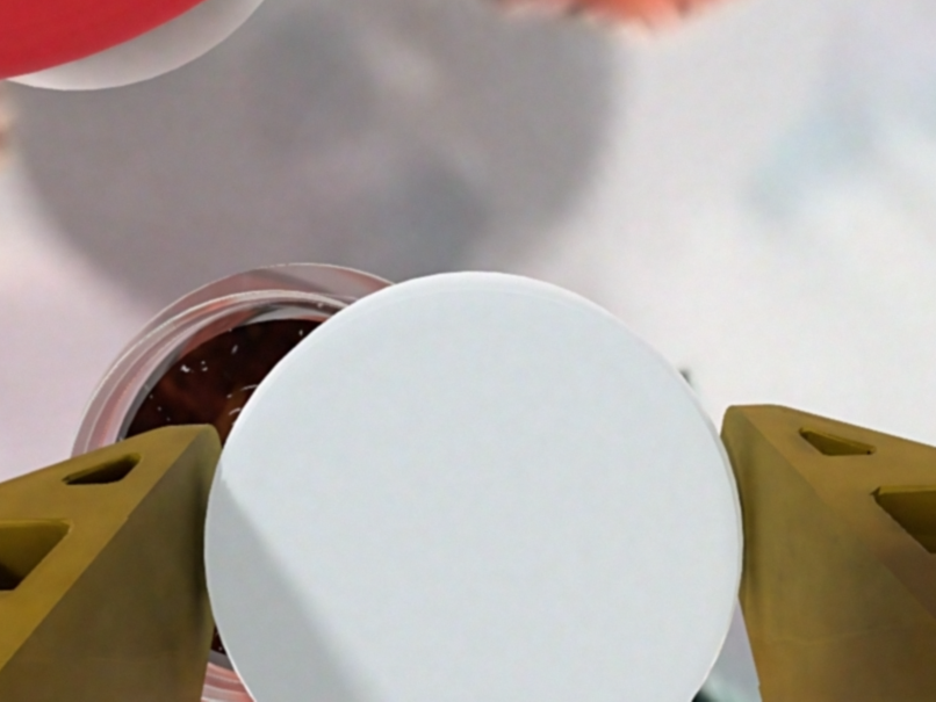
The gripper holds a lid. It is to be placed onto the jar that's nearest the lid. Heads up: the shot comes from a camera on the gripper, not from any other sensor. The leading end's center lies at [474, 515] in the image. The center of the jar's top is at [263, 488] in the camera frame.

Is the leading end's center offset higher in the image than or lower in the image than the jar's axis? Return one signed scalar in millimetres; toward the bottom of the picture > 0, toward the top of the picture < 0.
+2.5

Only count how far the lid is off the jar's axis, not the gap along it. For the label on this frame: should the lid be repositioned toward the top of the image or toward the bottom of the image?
Top

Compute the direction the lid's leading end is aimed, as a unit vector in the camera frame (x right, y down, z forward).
[-0.02, -0.03, 1.00]

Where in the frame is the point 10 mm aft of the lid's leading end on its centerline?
[475, 547]

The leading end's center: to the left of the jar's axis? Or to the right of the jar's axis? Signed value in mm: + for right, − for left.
+26.4

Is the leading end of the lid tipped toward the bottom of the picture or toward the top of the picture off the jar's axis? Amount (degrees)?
up, 14 degrees

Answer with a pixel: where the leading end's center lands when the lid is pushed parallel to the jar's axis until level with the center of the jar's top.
[472, 508]
